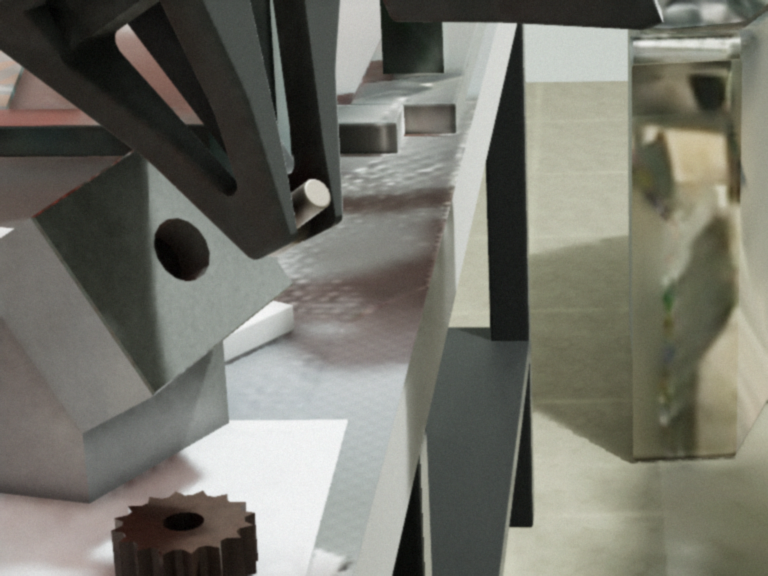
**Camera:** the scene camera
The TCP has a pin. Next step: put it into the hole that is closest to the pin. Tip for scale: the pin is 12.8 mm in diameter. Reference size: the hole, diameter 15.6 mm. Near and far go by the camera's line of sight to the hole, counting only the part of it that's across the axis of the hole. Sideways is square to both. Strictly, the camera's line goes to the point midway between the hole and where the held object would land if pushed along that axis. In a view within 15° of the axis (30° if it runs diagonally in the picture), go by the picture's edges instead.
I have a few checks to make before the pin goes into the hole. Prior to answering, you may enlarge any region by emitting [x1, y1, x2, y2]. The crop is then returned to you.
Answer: [110, 190, 360, 440]
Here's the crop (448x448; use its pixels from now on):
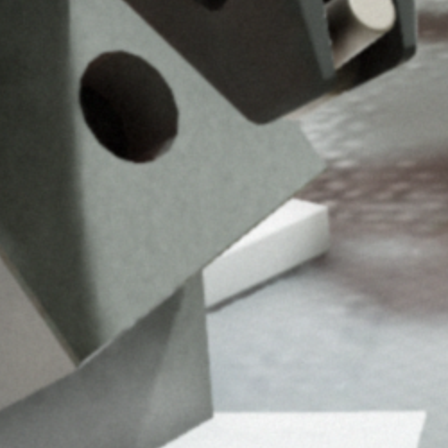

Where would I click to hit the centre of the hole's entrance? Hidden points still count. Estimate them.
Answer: [129, 106]

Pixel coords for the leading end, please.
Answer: [281, 73]

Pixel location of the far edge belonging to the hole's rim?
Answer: [168, 83]

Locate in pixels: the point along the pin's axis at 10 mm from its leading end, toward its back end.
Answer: [327, 39]

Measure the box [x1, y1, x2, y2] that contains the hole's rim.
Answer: [79, 50, 178, 163]

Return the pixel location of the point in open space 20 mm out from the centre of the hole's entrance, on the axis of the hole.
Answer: [217, 53]

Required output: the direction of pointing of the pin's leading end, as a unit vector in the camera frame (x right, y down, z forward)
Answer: [-0.59, 0.40, 0.70]

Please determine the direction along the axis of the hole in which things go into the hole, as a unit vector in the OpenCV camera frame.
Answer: [-0.63, 0.33, 0.70]

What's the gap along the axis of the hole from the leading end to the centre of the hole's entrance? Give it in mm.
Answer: 35.0 mm

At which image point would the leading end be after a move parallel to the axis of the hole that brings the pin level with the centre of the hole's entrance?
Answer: [122, 166]

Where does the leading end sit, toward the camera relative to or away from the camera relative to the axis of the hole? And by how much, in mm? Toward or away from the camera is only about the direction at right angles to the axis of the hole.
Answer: Toward, 6.3 mm
